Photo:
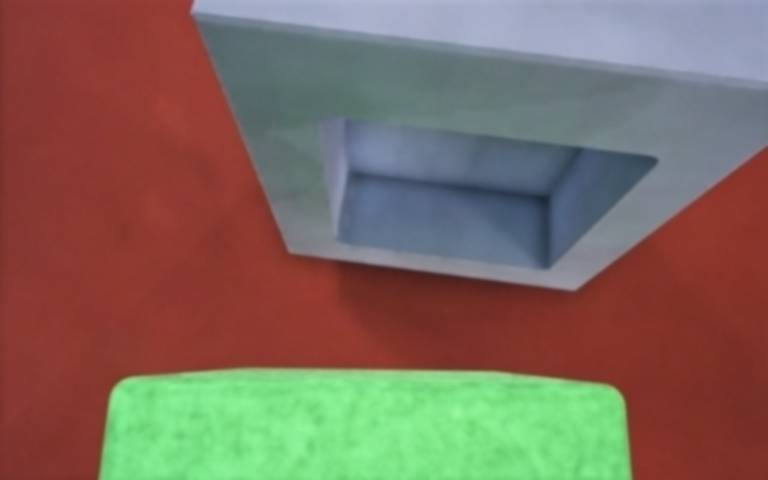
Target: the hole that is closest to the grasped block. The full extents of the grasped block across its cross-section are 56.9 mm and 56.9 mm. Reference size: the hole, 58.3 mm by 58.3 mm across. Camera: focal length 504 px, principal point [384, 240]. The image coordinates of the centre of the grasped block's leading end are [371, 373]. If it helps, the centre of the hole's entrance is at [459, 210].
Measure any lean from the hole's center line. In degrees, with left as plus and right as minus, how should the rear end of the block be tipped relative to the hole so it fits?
+6.1°
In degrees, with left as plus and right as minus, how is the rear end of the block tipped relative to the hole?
-6.1°
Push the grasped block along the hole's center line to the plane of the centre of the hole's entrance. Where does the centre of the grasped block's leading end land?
[399, 167]
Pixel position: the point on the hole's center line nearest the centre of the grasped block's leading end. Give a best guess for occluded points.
[444, 394]
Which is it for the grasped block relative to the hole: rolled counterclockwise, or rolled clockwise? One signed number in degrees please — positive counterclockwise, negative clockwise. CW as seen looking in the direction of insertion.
0.0
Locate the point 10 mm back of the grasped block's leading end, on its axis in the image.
[370, 439]
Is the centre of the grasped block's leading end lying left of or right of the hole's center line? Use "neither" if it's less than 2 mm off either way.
left
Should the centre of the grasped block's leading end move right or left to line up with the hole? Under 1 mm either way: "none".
right
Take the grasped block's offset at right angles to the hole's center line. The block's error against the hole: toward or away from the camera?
Toward
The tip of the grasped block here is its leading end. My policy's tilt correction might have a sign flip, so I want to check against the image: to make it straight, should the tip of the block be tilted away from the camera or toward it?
The tip should be tilted away from the camera.
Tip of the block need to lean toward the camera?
No
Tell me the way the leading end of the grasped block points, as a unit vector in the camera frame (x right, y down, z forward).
[0.01, -0.97, 0.23]
